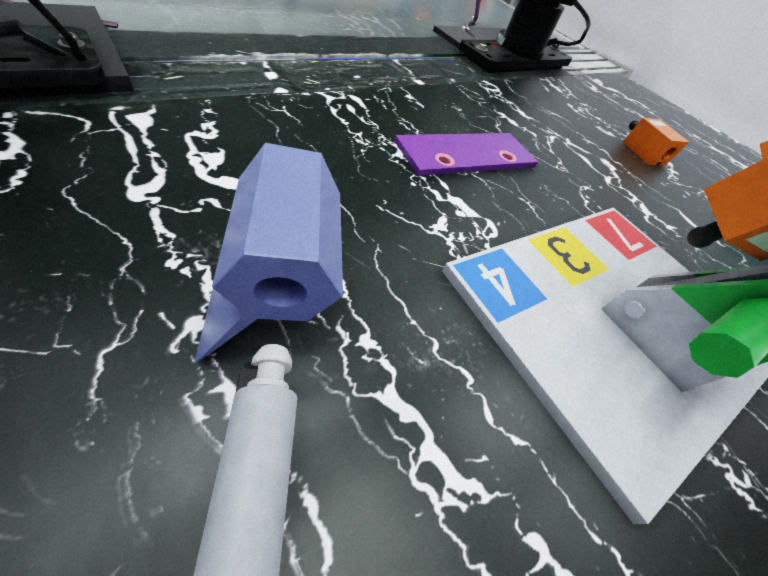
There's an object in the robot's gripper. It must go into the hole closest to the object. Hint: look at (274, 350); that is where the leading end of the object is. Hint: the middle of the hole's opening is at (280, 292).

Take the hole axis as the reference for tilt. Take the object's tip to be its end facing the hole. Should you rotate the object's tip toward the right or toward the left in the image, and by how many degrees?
Toward the left, 3°
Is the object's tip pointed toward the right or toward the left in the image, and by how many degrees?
Toward the right, 3°
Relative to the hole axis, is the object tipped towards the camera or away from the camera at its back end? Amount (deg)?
Towards, 4 degrees
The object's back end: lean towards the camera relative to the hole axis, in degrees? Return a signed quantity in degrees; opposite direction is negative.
4
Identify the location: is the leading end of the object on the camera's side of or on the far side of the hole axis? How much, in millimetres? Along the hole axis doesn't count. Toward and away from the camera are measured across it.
Far side, 2 mm
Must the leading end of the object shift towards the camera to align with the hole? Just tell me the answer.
Yes
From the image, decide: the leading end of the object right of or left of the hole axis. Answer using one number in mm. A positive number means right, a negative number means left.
0
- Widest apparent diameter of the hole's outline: 54 px
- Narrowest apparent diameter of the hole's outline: 29 px
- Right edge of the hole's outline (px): (306, 295)
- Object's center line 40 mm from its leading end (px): (247, 512)
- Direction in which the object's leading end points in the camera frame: [-0.07, -0.76, 0.64]
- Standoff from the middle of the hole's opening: 19 mm
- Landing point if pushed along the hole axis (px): (279, 296)
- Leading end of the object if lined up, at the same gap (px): (275, 347)
